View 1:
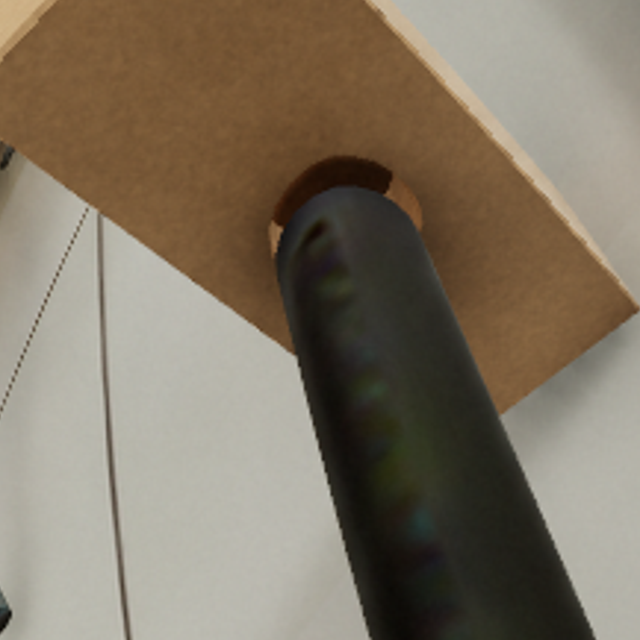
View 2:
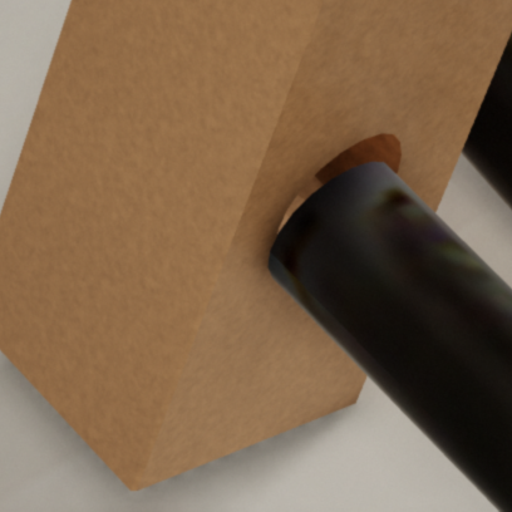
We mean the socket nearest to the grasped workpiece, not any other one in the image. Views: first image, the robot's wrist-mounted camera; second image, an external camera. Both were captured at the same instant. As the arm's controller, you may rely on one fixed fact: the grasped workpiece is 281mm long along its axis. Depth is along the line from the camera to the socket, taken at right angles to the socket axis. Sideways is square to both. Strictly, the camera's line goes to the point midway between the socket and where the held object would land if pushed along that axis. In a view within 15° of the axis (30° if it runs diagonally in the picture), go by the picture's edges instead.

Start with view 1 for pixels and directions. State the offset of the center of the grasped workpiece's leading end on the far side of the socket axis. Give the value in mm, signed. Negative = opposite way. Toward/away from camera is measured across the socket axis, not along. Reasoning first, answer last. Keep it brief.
View 1: leading end at [345, 251], socket at [343, 226]
View 2: leading end at [330, 221], socket at [341, 198]
Let g be the gap along the axis, d the offset away from view 1's camera, and s the offset to the right in view 1
s ≈ -0.8 mm
In view 1 it looks 2.9 mm out along the axis: 0.56 g + 0.83 d = 2.9
In view 2 it looks 1.1 mm out along the axis: 0.89 g + 0.16 d + 0.43 s = 1.1
Solving: g = 1.1 mm, d = 2.7 mm
Answer: 2.7
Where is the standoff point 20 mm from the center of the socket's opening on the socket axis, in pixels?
[382, 326]
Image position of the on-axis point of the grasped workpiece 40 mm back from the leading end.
[426, 491]
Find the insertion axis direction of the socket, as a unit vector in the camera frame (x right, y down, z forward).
[-0.33, -0.71, 0.63]
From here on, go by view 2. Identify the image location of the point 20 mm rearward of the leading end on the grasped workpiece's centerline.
[438, 330]
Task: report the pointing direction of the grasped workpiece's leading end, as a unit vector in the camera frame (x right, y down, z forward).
[-0.64, -0.62, 0.45]
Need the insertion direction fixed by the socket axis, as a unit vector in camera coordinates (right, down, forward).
[-0.65, -0.62, 0.43]
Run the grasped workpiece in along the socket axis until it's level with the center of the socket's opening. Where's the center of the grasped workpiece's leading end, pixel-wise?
[324, 215]
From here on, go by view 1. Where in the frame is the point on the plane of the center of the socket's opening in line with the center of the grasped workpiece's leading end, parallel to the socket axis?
[343, 246]
